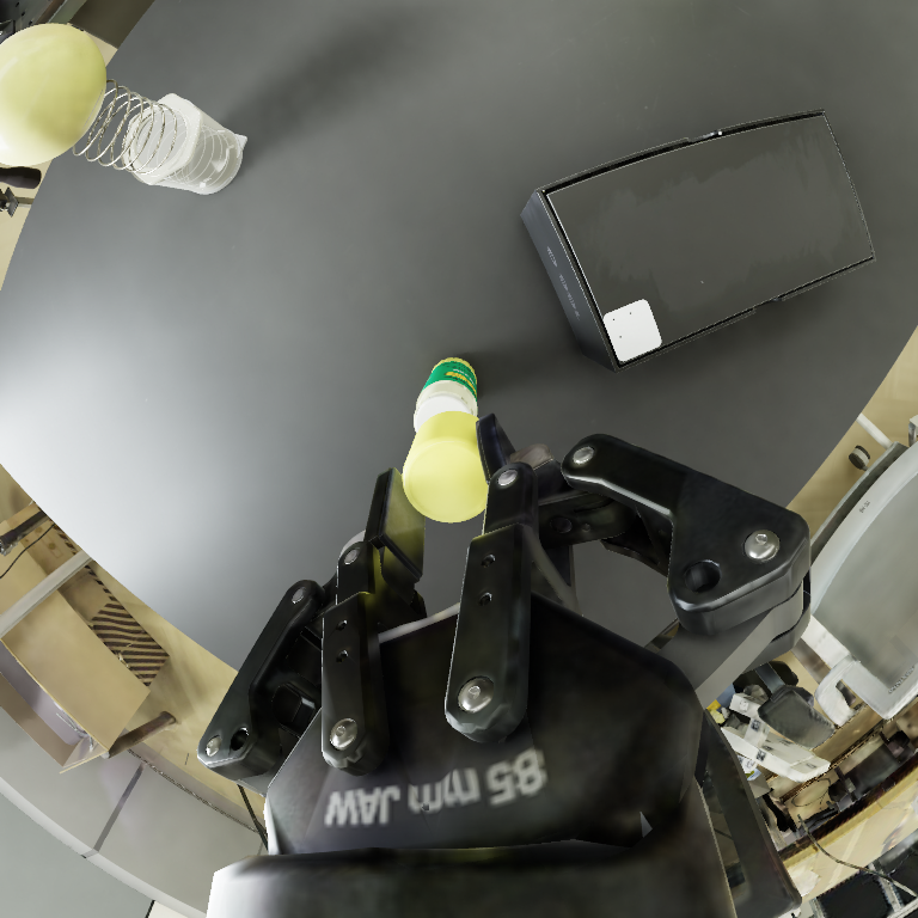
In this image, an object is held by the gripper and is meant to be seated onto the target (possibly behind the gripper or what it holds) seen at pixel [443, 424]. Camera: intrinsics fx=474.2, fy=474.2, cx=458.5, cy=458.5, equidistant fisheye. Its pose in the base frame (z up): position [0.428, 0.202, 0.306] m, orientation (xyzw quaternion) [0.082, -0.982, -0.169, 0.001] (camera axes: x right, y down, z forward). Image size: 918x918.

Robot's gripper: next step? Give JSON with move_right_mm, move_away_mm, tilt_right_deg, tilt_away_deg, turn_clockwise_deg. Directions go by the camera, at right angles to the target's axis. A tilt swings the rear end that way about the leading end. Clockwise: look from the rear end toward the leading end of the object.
{"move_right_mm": -6.0, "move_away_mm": -1.3, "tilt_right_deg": 1, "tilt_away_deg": -3, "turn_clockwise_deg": 0}

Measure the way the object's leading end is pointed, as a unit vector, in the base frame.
[-0.02, -0.05, -1.00]

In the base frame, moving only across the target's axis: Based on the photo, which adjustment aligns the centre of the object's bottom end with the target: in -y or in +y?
-y

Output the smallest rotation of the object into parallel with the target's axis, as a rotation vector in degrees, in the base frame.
[3, -1, 0]

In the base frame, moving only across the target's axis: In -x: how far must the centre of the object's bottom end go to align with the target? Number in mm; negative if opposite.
-6.0

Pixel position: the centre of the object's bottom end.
[454, 450]

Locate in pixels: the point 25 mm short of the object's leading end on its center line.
[449, 477]

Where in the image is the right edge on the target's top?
[472, 429]

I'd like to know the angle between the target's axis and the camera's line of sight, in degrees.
16°

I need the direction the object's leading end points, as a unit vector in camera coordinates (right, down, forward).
[0.05, -0.38, 0.92]

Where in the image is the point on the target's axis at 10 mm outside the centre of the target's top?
[442, 430]

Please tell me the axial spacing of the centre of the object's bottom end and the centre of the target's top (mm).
28.3 mm

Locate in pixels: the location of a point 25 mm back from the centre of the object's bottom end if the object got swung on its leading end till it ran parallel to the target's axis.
[451, 474]

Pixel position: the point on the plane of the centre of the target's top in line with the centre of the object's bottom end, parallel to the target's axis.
[456, 429]
